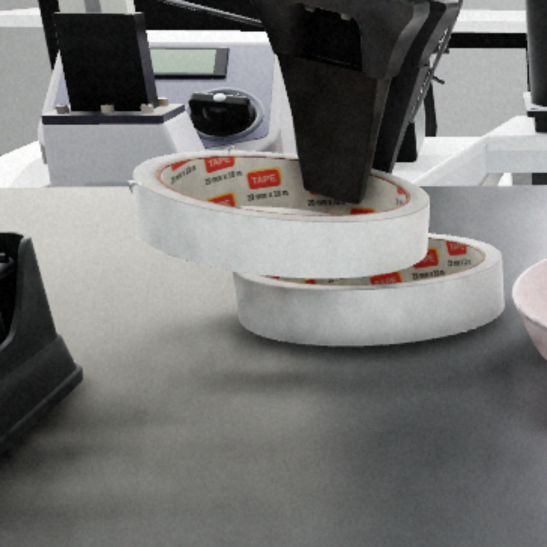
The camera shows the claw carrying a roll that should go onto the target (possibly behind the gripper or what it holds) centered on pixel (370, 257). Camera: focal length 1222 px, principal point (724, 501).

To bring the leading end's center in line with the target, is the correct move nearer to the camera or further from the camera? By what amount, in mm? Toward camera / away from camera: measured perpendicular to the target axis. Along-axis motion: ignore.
Unclear from this view: probably between 0.0 mm and 10.0 mm further. A closer look or another angle would help.
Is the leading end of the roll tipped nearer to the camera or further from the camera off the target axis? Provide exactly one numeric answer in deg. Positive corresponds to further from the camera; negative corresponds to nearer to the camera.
4.1
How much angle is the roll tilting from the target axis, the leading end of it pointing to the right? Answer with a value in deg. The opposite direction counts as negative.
-7.1
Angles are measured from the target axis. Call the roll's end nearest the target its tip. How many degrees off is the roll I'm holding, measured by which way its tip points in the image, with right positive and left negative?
-7.1°
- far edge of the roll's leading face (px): (287, 203)
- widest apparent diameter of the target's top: 271 px
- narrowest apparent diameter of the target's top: 57 px
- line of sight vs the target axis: 77.7°
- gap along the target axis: 9.3 mm
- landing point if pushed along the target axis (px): (290, 264)
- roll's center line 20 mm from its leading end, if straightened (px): (279, 176)
